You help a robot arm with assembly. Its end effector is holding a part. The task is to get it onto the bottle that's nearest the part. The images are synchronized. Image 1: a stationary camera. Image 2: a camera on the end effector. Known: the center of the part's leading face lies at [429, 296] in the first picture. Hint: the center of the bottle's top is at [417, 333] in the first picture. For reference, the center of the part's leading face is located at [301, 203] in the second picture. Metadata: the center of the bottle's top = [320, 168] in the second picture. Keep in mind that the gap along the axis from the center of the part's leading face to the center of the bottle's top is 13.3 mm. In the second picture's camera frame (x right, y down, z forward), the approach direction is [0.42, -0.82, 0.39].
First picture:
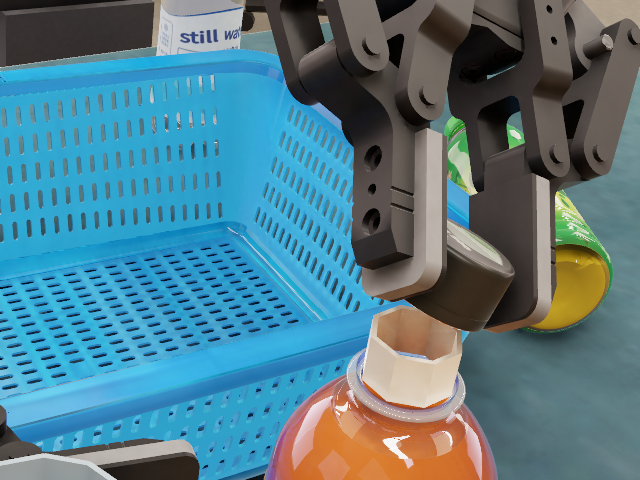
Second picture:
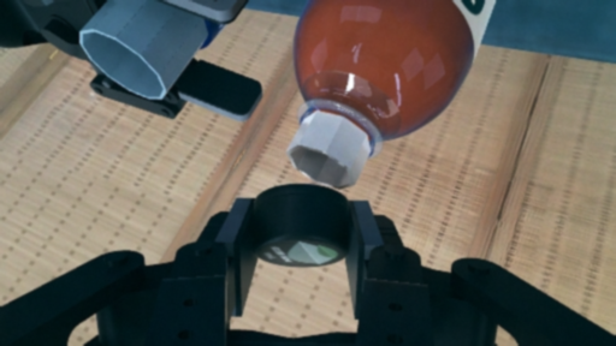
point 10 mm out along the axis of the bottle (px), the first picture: [425, 302]
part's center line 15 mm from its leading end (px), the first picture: [460, 246]
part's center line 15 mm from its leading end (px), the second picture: [300, 248]
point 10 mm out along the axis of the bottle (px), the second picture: [307, 193]
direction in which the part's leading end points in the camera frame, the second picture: [0.01, -0.88, 0.47]
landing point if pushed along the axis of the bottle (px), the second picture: [318, 170]
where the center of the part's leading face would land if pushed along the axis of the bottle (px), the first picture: [419, 339]

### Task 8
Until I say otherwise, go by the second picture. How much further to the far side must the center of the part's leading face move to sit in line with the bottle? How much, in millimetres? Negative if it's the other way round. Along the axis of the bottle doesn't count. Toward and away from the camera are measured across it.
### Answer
-2.2

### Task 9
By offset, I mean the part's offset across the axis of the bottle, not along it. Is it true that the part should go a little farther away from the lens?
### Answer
No

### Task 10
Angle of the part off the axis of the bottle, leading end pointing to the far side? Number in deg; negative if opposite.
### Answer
7

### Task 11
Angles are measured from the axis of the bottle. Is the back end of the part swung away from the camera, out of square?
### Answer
No

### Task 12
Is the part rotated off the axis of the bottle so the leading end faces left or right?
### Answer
left

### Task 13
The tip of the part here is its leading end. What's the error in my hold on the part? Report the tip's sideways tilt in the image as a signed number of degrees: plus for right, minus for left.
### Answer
-23°
